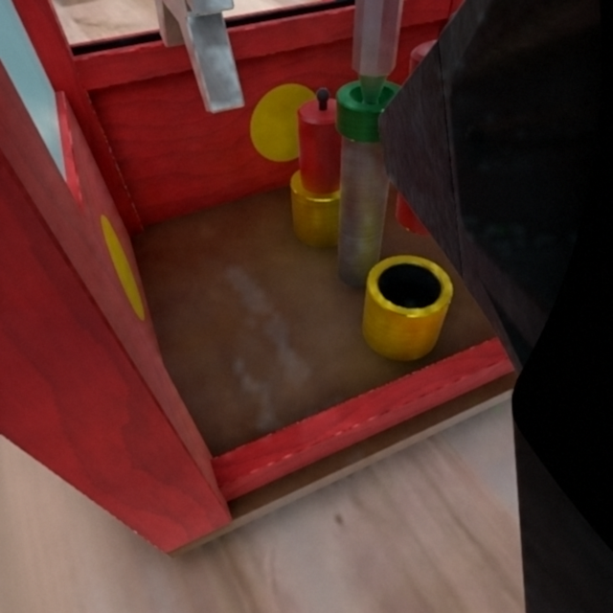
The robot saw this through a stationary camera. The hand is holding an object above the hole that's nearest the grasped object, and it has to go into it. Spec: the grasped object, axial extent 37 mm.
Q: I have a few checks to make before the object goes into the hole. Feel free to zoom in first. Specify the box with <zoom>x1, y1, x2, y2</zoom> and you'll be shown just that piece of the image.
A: <zoom>340, 180, 520, 360</zoom>
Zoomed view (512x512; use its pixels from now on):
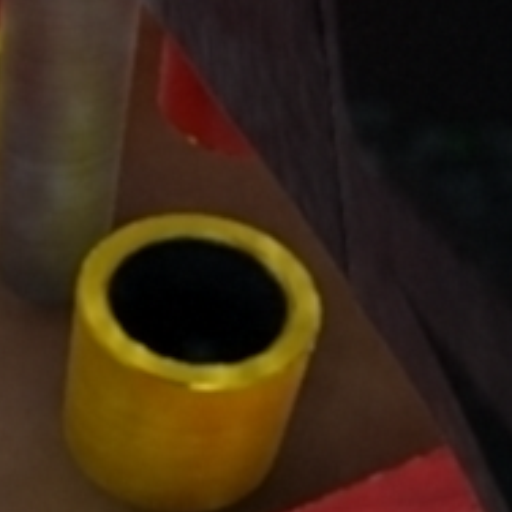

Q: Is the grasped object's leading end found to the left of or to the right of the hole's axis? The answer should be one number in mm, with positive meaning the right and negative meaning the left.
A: 1.0

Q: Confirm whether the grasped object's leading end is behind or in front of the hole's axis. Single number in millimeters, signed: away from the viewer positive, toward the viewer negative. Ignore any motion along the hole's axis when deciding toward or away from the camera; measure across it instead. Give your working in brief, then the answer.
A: Bottom at [253, 109], hole at [197, 294]
Gap along the axis ≈ 16.8 mm
Pushed straight in, it lands at [216, 266]
Its miss has a component of 31.1 px away from the viewer
Scale that way ≈ 8.38 px/mm
Offset = 31.1 / 8.38 = 3.7 mm
=> 3.7

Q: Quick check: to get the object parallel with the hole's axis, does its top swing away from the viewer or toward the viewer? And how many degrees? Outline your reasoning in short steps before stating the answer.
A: If it were straight, the object would be seen about 53° from end-on
It's seen about 58° from end-on
Its top leans 58 - 53 = 5° away from the viewer, so its bottom points toward the viewer
=> toward, 5°

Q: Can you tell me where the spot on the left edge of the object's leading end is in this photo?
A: [159, 99]

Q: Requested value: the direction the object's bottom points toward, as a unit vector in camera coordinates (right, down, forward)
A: [0.06, 0.72, 0.70]
